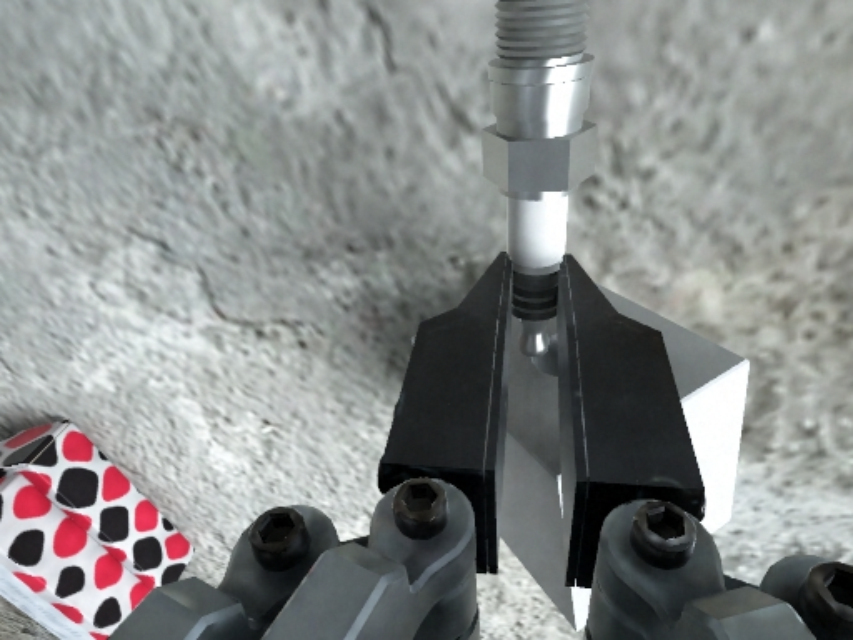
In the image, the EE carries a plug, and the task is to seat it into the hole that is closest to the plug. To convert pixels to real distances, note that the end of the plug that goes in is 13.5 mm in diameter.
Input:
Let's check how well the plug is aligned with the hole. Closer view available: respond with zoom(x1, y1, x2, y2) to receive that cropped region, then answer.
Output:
zoom(380, 130, 730, 480)
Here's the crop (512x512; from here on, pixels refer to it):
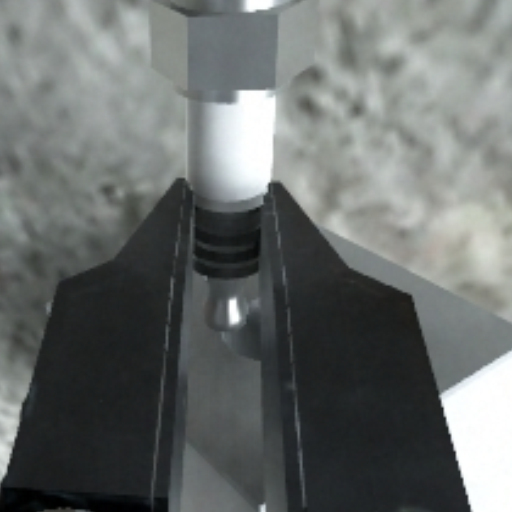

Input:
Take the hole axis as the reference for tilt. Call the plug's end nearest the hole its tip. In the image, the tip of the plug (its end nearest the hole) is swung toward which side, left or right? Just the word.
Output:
left

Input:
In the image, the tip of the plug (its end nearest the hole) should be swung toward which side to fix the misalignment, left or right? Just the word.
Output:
right

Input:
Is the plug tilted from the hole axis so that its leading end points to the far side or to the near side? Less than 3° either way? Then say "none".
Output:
none

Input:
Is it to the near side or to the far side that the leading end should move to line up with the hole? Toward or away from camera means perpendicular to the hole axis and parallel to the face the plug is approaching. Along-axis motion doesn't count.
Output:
far side

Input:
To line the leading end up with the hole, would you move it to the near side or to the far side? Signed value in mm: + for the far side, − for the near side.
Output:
+3.0

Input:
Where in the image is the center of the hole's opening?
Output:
(274, 327)

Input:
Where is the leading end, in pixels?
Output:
(224, 320)

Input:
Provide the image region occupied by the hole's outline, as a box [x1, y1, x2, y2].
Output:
[221, 296, 329, 361]

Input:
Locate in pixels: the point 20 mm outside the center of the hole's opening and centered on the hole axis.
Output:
(262, 206)

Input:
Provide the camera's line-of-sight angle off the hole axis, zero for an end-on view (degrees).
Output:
52

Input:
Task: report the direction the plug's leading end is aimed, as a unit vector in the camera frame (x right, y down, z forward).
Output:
[0.08, 0.84, 0.53]

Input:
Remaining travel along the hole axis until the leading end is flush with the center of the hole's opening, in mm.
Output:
4.4 mm

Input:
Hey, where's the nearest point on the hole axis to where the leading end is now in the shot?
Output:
(272, 302)

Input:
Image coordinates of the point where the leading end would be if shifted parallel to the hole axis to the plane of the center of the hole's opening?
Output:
(228, 344)
